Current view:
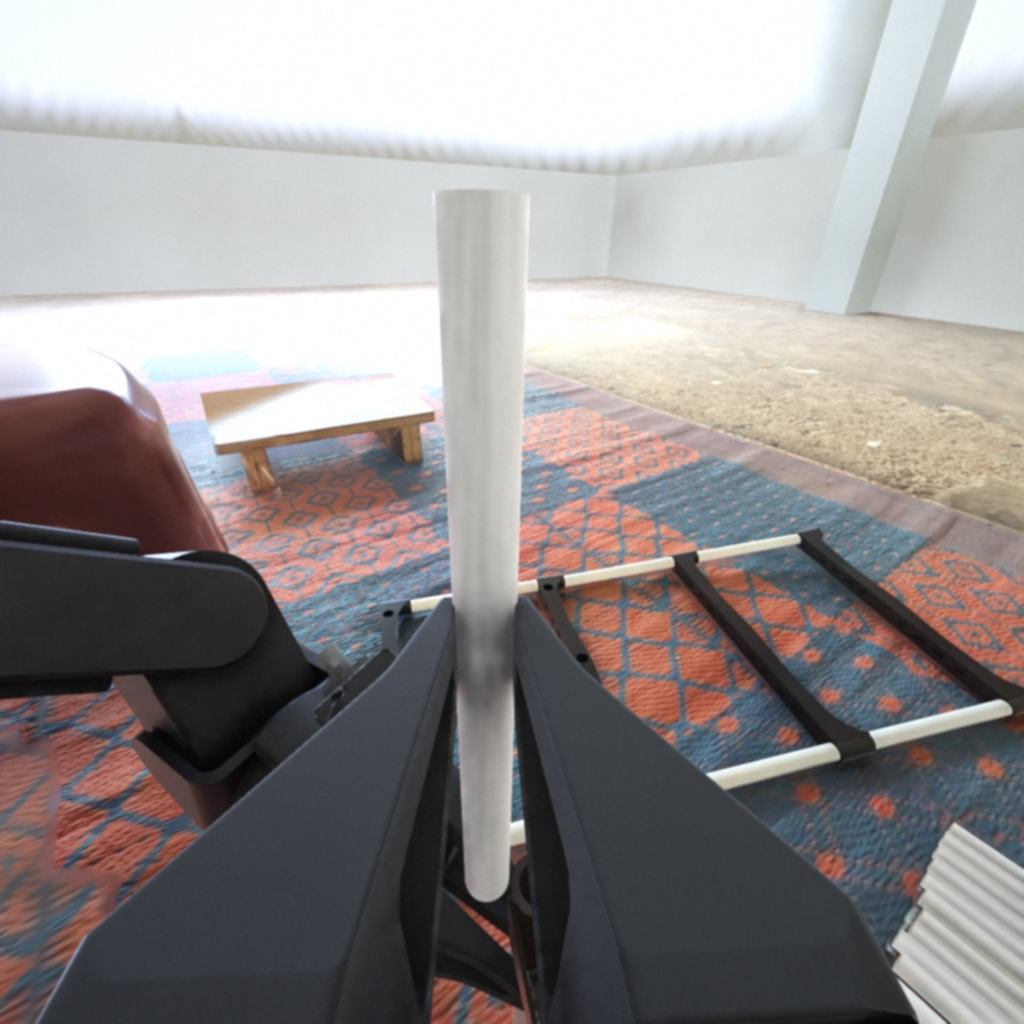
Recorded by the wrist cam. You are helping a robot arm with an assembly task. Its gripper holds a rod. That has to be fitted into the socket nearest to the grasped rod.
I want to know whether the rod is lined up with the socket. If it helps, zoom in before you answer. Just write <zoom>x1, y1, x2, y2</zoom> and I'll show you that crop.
<zoom>370, 770, 590, 990</zoom>
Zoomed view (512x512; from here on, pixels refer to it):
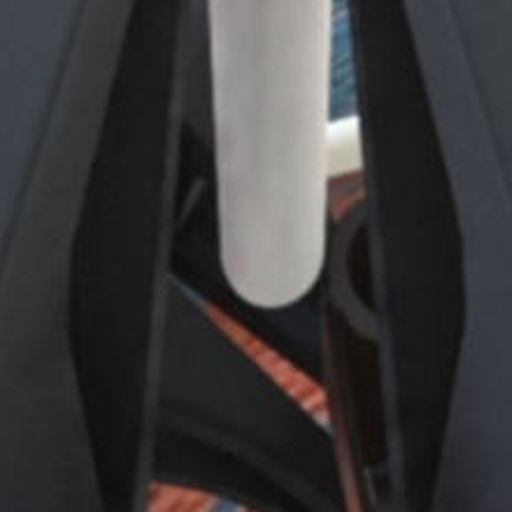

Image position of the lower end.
[272, 247]

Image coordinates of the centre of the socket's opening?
[395, 263]

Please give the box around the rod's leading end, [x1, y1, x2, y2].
[221, 193, 322, 306]

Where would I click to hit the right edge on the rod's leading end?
[323, 250]

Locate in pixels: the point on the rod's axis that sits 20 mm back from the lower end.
[271, 160]

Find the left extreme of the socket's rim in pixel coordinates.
[346, 260]

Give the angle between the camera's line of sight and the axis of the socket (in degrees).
24

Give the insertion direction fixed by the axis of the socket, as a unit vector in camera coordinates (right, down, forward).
[-0.01, 0.87, 0.50]

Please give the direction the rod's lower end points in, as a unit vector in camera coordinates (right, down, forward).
[-0.02, 0.88, 0.47]

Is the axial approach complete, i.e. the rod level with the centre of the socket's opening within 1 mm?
no

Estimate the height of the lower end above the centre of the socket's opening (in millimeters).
11.8

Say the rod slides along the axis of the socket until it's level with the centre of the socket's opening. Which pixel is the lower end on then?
[273, 291]

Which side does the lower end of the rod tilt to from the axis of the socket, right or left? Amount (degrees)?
0°

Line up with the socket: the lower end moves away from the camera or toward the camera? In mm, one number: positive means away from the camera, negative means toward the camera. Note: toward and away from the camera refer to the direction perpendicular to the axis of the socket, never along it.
+4.1

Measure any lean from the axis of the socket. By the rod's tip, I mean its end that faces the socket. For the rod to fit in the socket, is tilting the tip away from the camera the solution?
Yes

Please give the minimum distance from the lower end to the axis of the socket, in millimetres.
17.2
